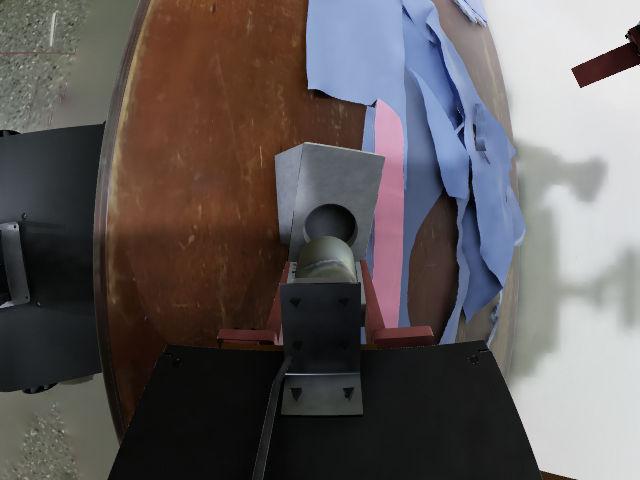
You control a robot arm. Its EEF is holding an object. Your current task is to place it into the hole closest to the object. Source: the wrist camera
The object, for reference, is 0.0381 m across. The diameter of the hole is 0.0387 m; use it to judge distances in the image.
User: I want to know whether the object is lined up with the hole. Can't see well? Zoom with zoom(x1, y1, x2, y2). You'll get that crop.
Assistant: zoom(230, 180, 390, 340)
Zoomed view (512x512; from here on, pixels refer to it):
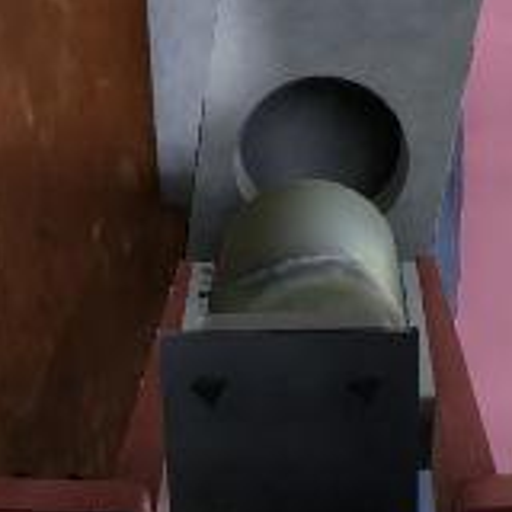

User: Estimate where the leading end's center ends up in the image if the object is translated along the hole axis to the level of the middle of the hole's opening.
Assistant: [308, 244]

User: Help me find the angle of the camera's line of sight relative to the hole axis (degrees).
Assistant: 17 deg

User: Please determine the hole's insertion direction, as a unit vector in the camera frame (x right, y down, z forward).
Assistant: [0.01, -0.32, 0.95]

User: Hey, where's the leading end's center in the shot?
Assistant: [308, 256]

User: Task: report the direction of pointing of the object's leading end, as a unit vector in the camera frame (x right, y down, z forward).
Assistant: [0.02, -0.38, 0.92]

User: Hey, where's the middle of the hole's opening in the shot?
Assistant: [321, 161]

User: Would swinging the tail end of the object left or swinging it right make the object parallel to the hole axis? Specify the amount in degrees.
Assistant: right, 1 deg

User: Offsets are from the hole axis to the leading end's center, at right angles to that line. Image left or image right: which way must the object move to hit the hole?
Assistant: Image right

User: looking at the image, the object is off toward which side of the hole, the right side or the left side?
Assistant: the left side

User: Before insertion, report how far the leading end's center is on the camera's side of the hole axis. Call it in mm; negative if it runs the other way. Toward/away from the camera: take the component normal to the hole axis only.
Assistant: -19.5

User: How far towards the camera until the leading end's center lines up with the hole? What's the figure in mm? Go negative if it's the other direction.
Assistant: 19.5

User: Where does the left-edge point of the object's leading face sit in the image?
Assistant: [223, 259]

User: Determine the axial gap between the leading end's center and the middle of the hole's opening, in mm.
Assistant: 7.5 mm

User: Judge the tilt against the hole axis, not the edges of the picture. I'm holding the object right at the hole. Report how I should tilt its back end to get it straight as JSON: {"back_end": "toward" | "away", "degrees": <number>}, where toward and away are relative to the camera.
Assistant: {"back_end": "toward", "degrees": 3}

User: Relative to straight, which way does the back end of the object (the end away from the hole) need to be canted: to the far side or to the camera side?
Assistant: Camera side
